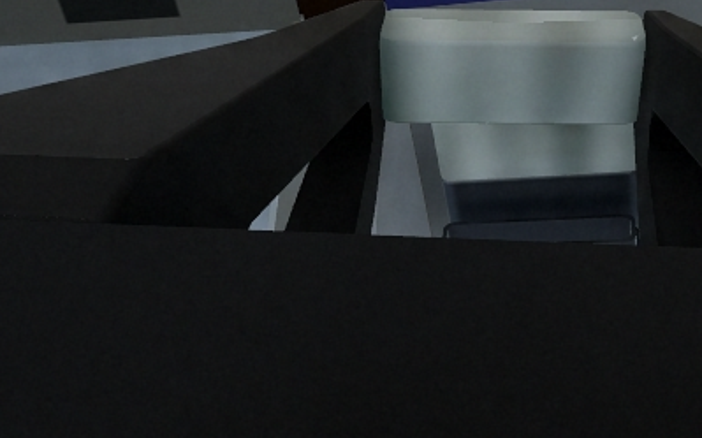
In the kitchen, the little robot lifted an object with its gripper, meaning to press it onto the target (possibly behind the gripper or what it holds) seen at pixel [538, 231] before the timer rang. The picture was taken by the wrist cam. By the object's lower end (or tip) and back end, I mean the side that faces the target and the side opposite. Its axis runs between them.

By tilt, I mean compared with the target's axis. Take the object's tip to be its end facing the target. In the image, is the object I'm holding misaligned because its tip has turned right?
No
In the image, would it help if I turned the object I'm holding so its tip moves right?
Yes
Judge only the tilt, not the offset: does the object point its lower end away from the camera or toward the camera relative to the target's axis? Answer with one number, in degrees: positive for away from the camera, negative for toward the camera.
-0.3
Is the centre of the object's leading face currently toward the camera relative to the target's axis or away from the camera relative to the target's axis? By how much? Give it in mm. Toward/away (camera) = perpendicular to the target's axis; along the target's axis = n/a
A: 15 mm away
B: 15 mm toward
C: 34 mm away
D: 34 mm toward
B
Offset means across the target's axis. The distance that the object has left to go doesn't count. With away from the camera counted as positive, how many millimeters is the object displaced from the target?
-15 mm
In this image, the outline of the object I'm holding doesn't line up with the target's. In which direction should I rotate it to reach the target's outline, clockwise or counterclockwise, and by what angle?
Clockwise, 3.9°.
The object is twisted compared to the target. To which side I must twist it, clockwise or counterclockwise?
Clockwise
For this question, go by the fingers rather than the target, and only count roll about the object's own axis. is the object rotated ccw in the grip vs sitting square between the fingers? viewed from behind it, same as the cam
yes
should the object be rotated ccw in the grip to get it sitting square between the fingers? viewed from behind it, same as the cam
no
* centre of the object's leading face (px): (509, 106)
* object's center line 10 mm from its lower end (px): (511, 37)
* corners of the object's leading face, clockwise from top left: (385, 88), (633, 90), (641, 126), (379, 124)
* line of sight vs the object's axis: 56.5 deg
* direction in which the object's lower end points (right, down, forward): [-0.01, 0.84, 0.54]
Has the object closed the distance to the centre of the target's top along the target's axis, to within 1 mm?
no
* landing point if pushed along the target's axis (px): (534, 303)
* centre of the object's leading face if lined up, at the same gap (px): (516, 43)
